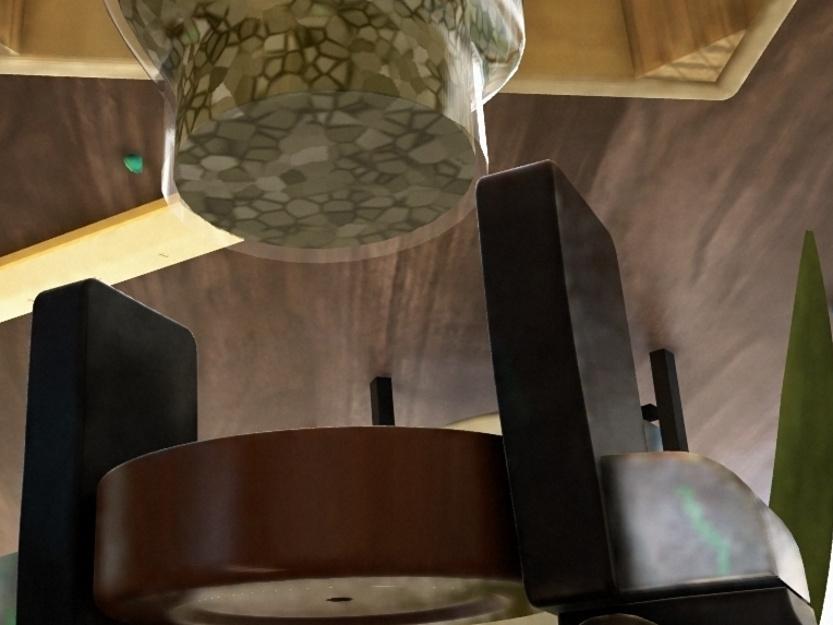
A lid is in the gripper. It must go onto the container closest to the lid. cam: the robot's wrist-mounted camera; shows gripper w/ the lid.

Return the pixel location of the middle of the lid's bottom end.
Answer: x=335, y=483
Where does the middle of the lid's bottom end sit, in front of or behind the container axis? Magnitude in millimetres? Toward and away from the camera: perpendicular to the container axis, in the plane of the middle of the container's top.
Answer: In front, 4.0 mm
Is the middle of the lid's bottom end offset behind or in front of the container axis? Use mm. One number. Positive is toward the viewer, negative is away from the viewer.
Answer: 4.0
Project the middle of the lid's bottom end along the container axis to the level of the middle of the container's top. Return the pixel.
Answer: x=325, y=167
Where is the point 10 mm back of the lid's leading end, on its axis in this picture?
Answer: x=339, y=591
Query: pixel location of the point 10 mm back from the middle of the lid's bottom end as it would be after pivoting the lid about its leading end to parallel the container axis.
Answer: x=339, y=589
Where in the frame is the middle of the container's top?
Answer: x=324, y=187
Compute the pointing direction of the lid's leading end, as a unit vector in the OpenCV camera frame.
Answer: [-0.02, -0.92, 0.39]
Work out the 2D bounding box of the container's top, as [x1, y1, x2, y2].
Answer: [163, 91, 486, 264]
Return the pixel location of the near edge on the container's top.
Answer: x=321, y=89
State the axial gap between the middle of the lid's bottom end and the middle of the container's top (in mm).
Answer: 35.7 mm
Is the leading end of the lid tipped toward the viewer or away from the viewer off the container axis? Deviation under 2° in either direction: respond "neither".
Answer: Toward
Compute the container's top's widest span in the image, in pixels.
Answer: 325 px
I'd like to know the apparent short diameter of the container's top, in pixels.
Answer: 173 px
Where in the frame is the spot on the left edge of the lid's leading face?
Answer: x=100, y=490
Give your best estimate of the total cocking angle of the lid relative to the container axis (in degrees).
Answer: 6°
